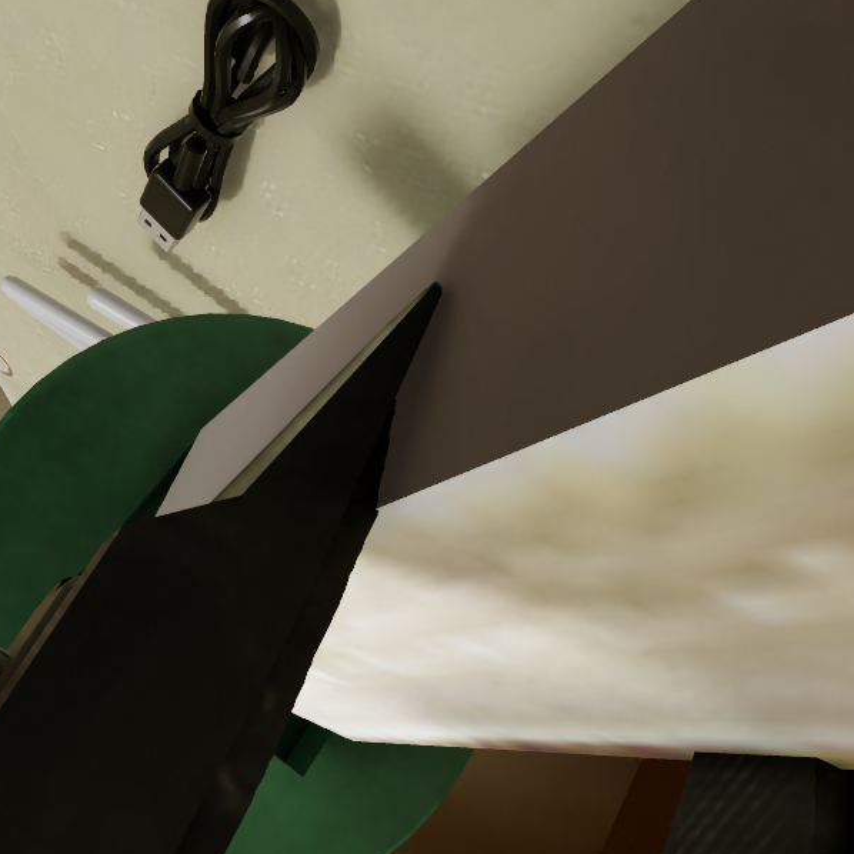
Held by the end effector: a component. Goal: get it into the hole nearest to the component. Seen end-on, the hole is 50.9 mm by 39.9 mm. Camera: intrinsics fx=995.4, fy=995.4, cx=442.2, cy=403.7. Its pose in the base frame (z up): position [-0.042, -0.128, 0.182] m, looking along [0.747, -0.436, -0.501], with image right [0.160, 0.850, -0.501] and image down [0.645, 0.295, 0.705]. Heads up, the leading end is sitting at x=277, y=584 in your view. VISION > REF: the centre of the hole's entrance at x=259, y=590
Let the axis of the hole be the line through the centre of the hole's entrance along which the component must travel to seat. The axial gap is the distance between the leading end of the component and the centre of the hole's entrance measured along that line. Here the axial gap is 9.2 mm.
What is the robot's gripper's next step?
Twist the component 12 degrees clockwise, as seen from its rear end. Then slide it straight in.
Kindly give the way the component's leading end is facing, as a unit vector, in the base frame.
[0.72, -0.69, 0.00]
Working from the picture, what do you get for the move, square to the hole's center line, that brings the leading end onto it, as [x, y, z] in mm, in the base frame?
[0.1, 0.1, 0.1]
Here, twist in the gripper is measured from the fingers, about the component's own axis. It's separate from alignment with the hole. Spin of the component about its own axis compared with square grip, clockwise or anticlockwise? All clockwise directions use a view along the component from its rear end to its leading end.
Anticlockwise
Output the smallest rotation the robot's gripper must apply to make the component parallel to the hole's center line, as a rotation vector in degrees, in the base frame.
[0, 0, 0]
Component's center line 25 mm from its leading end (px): x=334, y=565
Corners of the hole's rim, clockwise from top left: x=218, y=413, x=423, y=590, x=303, y=777, x=64, y=590
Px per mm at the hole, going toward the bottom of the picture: 5.8
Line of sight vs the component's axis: 20 degrees
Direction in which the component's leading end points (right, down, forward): [-0.48, 0.26, 0.84]
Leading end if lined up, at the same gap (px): x=277, y=585
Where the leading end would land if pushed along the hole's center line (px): x=258, y=589
